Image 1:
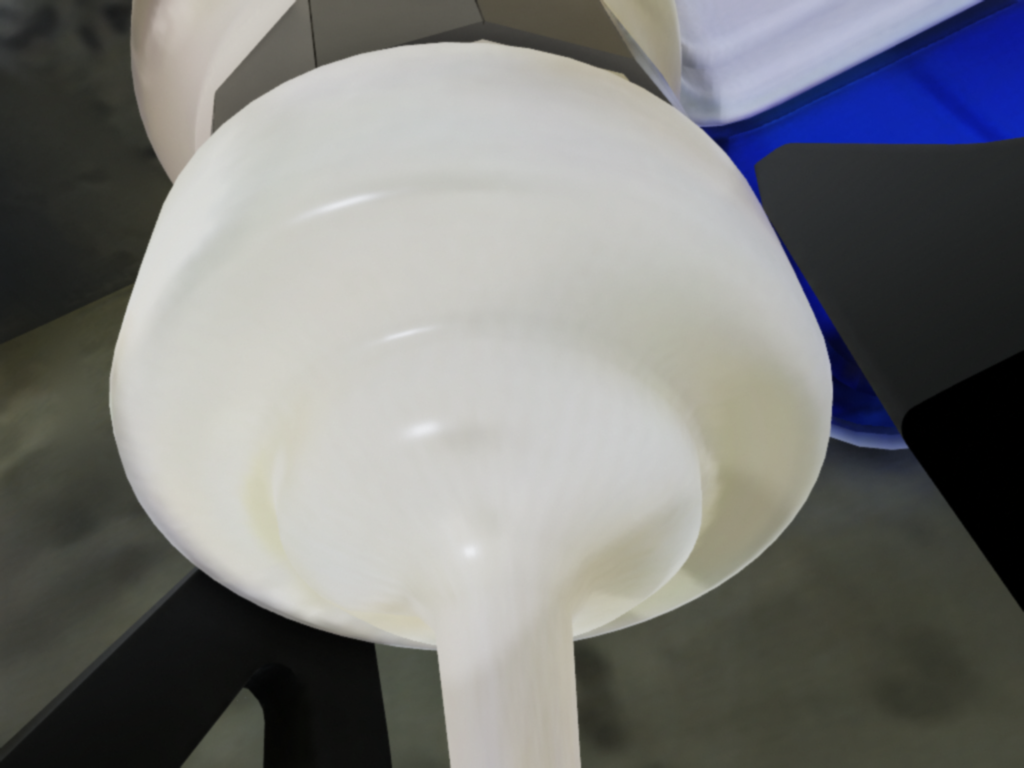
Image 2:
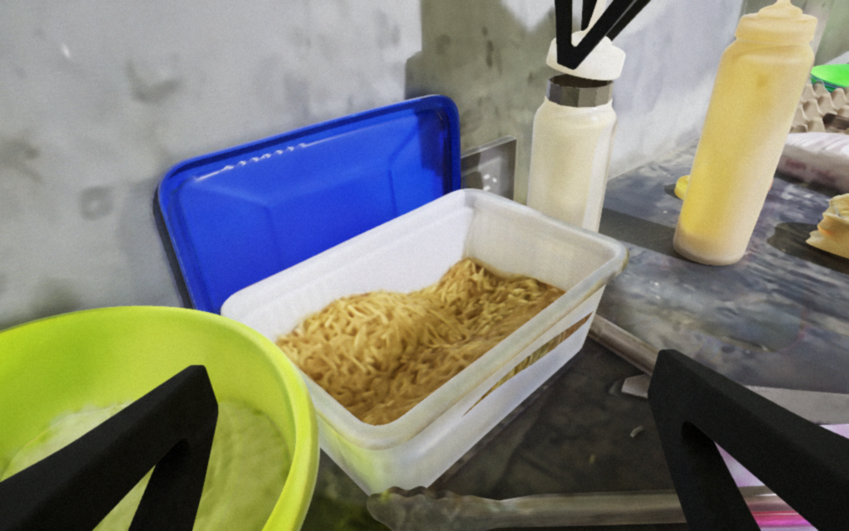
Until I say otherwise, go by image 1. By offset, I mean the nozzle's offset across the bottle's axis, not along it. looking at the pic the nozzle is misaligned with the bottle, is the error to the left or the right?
to the left
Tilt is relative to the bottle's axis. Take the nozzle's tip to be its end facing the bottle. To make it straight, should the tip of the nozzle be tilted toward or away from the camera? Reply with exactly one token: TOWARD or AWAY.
TOWARD
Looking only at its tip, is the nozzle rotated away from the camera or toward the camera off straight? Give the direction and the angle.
Away from the camera, 7°
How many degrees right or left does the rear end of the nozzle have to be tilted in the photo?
6° right.
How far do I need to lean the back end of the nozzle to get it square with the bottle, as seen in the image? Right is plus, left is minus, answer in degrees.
6°
